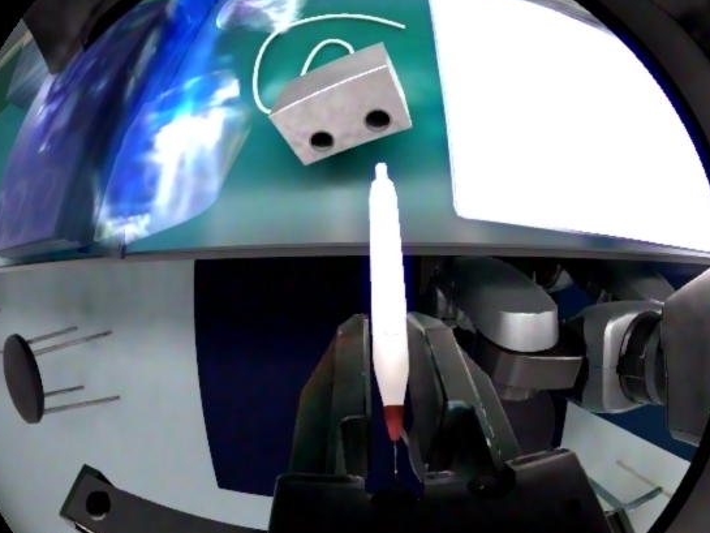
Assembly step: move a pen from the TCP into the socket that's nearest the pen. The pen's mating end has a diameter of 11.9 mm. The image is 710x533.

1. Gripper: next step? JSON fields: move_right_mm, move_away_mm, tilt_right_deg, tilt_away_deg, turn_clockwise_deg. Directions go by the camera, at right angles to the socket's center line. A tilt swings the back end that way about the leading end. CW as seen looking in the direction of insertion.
{"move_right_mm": -0.2, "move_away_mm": -5.7, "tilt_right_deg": 0, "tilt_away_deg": -2, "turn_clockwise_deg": 0}
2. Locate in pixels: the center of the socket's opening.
[377, 120]
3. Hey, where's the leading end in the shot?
[381, 166]
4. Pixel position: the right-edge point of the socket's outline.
[389, 119]
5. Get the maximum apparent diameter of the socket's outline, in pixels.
24
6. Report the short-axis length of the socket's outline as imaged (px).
20
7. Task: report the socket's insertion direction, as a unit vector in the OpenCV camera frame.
[-0.03, -0.86, 0.51]
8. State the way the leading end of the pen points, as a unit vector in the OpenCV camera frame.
[-0.03, -0.88, 0.48]
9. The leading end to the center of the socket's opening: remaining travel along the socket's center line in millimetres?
37.3 mm
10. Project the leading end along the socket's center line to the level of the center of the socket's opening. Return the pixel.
[378, 128]
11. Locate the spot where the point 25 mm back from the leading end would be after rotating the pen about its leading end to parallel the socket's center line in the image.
[383, 201]
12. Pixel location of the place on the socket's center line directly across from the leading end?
[380, 157]
